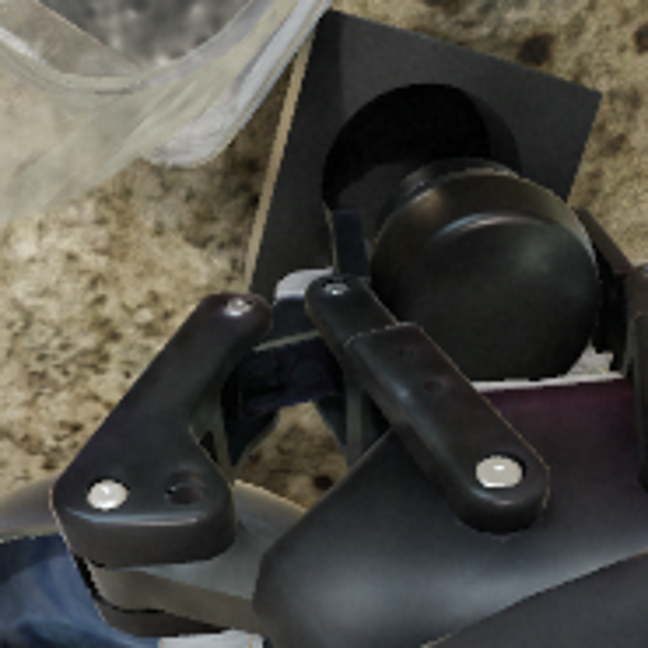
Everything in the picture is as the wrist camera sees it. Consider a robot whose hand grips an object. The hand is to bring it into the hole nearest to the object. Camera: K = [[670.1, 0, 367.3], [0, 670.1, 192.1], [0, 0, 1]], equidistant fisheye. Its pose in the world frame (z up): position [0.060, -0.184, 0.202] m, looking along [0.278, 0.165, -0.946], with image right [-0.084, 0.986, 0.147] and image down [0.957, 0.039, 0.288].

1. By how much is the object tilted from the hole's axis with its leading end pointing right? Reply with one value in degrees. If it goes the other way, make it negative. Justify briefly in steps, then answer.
Leading end at (459, 243)
30 mm back along its center line: (483, 290)
If it were straight, that would be at (496, 291)
The difference has a component of 12.6 px left
At about 4.25 px/mm, that's 12.6 / 4.25 = 3.0 mm
Its tail end leans asin(3.0 / 30) = 6° that way, so its leading end points right
=> 6
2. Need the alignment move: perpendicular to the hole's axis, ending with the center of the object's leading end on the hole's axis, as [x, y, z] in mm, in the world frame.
[-14.4, -10.5, 0.0]
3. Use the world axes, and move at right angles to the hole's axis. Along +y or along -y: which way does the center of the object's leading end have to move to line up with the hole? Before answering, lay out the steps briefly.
Move right ≈ -9.2 mm, along [-0.09, 1.00, 0.00]
Move toward the bottom of the picture ≈ -15.3 mm, along [1.00, 0.09, 0.00]
y: -9.2 × 1.0 + -15.3 × 0.09 = -10.6 mm
=> -y
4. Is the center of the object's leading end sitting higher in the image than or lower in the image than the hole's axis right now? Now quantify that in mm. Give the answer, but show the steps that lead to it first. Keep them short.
Leading end at (459, 243), hole at (425, 186)
Gap along the axis ≈ 2.7 mm
Pushed straight in, it lands at (457, 239)
Its miss has a component of 55.1 px toward the bottom of the picture
Scale that way ≈ 3.62 px/mm
Offset = 55.1 / 3.62 = 15.2 mm
=> lower, 15.2 mm
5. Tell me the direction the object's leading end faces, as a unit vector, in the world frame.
[0.00, 0.10, -1.00]
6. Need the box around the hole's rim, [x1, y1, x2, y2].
[321, 83, 522, 280]
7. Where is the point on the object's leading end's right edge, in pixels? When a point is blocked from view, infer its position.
(544, 240)
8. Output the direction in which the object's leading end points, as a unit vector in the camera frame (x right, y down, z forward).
[-0.05, -0.28, 0.96]
